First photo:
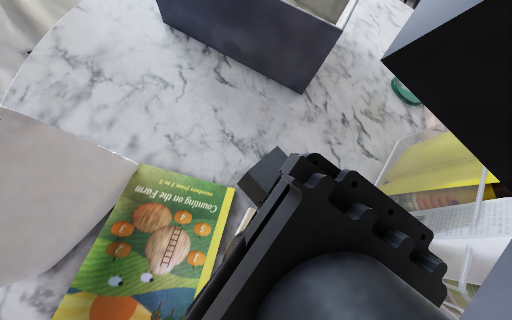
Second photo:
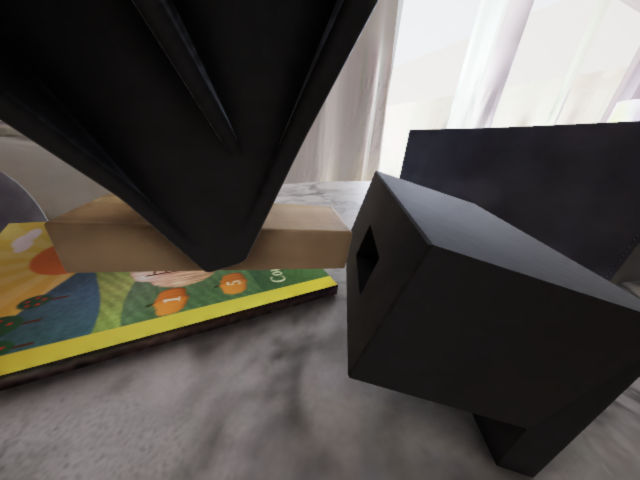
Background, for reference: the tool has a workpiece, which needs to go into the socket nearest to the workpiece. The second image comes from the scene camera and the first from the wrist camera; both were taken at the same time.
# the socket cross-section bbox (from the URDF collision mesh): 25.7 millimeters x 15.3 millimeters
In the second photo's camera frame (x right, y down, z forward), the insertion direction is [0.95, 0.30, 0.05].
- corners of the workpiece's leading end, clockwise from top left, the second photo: [332, 206], [353, 232], [345, 269], [327, 236]
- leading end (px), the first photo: [259, 213]

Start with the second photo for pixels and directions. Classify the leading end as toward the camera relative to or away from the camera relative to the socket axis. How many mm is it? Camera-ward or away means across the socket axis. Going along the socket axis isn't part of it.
4 mm away

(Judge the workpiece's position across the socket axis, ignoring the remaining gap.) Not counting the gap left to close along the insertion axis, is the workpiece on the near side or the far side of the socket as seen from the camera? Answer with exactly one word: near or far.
far
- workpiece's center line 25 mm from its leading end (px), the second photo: [270, 233]

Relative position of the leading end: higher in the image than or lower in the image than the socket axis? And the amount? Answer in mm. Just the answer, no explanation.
5 mm higher

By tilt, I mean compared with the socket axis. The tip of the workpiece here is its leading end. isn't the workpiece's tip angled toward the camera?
no

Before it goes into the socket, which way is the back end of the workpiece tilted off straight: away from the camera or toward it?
The back end is tilted 13° toward the camera.

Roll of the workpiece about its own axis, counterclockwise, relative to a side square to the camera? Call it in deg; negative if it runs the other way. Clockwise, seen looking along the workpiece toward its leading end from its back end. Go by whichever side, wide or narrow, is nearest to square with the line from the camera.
-26
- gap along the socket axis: 11 mm
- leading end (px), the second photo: [338, 234]
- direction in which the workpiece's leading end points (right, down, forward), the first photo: [0.45, -0.80, 0.41]
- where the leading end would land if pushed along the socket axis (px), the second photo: [366, 243]
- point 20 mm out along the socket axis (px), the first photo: [257, 223]

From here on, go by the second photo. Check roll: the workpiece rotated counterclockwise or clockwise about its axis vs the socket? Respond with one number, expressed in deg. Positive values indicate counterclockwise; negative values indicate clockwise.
+2

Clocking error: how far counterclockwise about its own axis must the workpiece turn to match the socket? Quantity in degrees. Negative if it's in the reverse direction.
-2
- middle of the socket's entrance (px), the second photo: [365, 256]
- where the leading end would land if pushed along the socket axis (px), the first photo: [266, 205]

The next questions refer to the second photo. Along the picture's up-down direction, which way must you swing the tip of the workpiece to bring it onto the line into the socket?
Downward

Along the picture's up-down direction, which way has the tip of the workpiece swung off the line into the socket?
Upward
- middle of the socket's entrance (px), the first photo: [268, 210]

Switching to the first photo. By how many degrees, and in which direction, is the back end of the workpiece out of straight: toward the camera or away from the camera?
12°, away from the camera

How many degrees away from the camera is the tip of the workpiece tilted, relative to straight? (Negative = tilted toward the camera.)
-12°
